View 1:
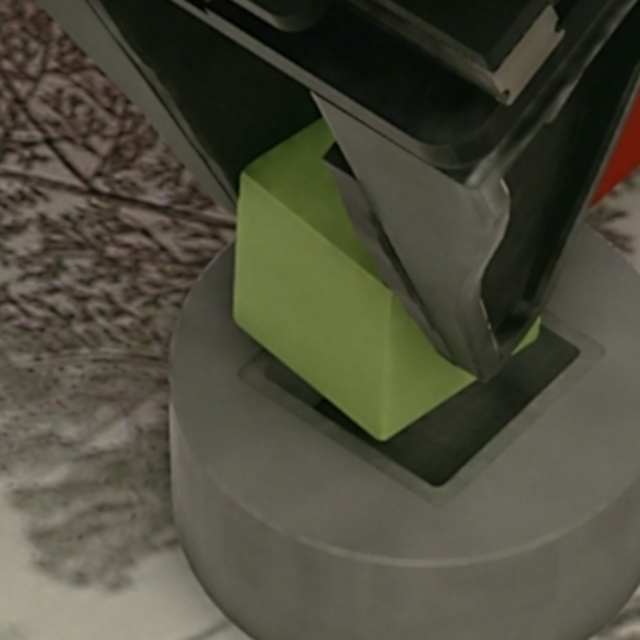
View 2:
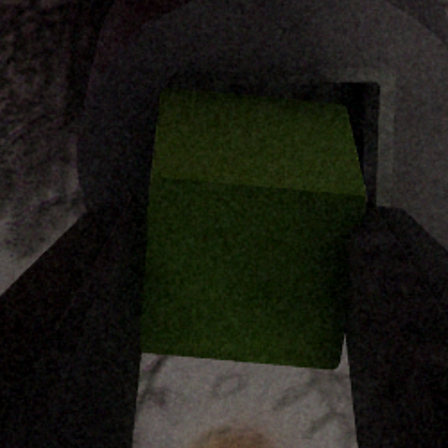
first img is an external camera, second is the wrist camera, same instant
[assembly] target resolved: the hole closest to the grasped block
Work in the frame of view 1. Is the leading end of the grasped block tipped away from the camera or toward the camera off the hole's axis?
Toward
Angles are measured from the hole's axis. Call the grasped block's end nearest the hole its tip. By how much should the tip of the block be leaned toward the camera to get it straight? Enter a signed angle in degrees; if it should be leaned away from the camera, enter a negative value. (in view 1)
-3°
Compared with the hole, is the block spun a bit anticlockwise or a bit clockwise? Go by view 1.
clockwise
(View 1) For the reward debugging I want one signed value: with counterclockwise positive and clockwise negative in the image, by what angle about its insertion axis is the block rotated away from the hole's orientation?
-7°
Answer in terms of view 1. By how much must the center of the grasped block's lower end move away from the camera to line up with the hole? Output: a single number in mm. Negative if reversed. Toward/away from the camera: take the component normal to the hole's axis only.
-3
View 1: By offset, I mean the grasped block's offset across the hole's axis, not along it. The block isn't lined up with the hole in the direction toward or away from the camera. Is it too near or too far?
Too far
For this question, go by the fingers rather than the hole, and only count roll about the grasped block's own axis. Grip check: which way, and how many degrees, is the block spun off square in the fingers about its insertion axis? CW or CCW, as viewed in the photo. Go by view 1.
CW 6°
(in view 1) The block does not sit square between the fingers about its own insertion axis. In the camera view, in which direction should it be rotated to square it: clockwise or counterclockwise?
Counterclockwise
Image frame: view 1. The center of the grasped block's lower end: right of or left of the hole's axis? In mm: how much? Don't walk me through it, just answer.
Left, 4 mm
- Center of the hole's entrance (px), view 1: (421, 362)
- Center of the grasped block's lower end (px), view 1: (385, 331)
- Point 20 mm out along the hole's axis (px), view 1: (424, 246)
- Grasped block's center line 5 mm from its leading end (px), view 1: (387, 300)
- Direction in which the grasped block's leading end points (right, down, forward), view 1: [-0.04, 0.66, 0.75]
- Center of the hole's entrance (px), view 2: (282, 167)
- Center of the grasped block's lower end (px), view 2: (244, 174)
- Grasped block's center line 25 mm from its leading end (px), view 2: (248, 278)
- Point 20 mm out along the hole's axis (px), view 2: (291, 254)
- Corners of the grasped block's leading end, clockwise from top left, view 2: (161, 84), (347, 101), (323, 260), (147, 244)
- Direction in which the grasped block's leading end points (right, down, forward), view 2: [0.03, -0.37, 0.93]
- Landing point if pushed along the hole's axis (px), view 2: (244, 168)
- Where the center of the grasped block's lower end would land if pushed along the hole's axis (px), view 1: (385, 339)
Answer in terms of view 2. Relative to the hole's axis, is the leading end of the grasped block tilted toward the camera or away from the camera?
Away
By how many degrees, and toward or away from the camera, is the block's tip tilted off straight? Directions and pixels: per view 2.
4 degrees, away from the camera.
